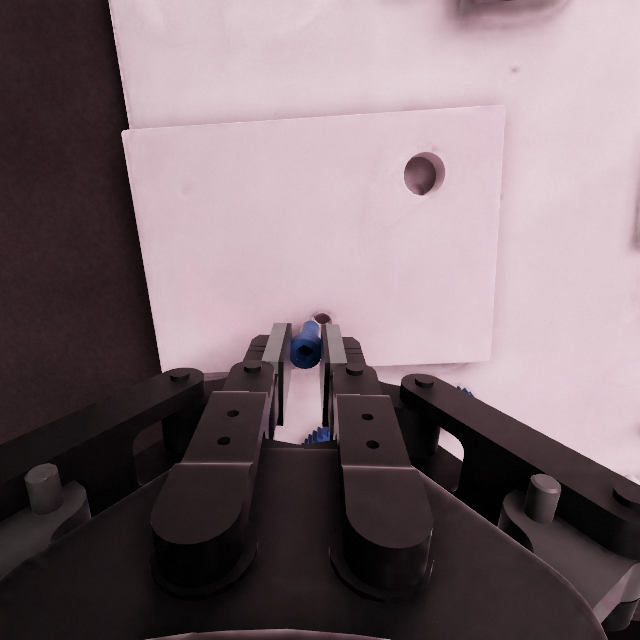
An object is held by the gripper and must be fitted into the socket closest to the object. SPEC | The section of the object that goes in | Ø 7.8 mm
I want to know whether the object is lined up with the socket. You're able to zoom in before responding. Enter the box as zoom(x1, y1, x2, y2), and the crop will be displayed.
zoom(270, 300, 370, 400)
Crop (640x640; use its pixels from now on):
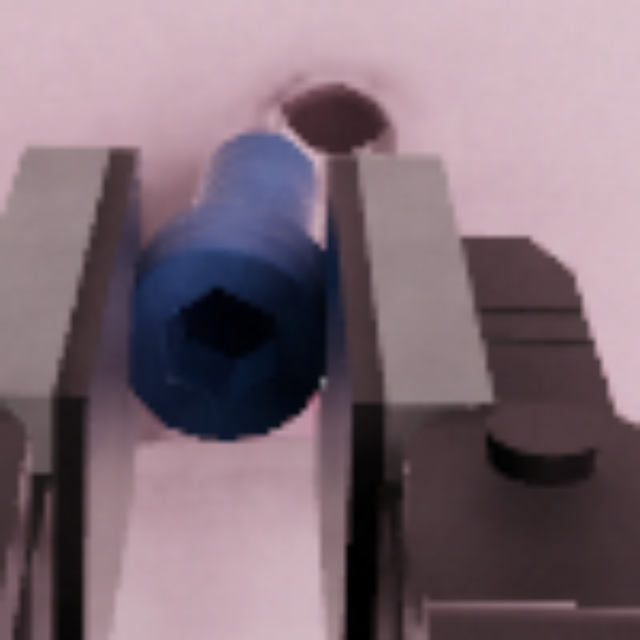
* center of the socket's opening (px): (332, 146)
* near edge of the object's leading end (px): (268, 128)
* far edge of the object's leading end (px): (254, 236)
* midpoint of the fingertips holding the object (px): (228, 349)
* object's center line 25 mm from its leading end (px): (225, 335)
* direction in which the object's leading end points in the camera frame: [0.06, -0.33, 0.94]
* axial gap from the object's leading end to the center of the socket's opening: 4.5 mm
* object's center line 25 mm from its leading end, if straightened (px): (238, 307)
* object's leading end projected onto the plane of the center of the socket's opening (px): (264, 164)
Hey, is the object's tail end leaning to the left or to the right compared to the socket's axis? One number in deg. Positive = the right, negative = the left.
-1.2
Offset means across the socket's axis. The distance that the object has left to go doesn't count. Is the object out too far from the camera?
Yes
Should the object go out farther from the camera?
No
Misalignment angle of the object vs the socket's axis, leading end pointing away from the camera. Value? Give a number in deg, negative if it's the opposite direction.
-4.3
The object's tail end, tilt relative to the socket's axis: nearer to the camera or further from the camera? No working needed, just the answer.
further
